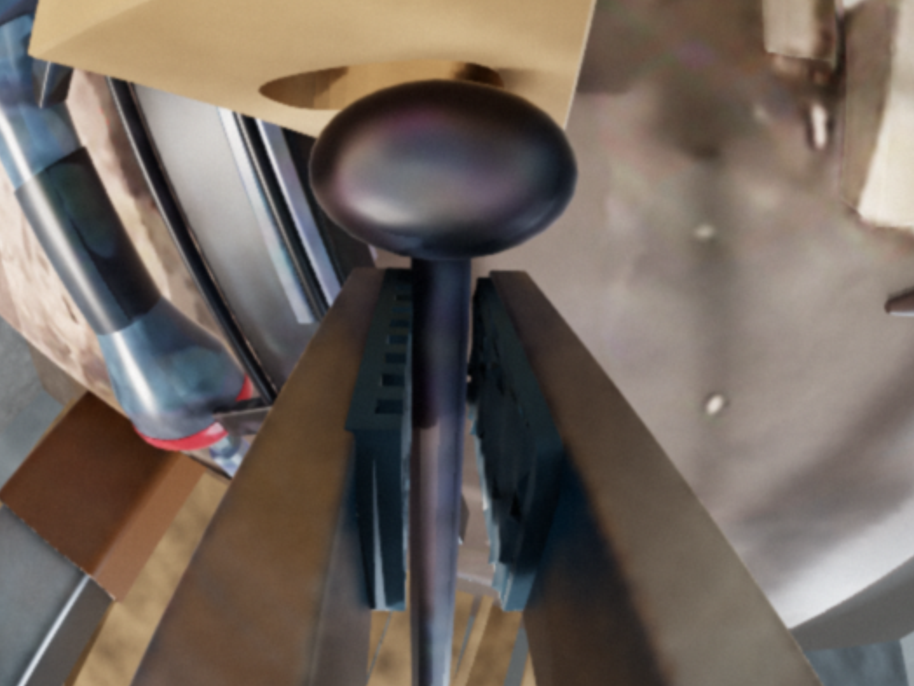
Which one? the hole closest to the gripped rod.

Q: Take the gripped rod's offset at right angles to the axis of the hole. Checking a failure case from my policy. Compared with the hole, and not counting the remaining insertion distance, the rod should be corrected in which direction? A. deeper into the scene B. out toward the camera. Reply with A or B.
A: A
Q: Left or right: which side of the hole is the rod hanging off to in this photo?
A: right
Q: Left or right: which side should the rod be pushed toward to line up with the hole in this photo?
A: left
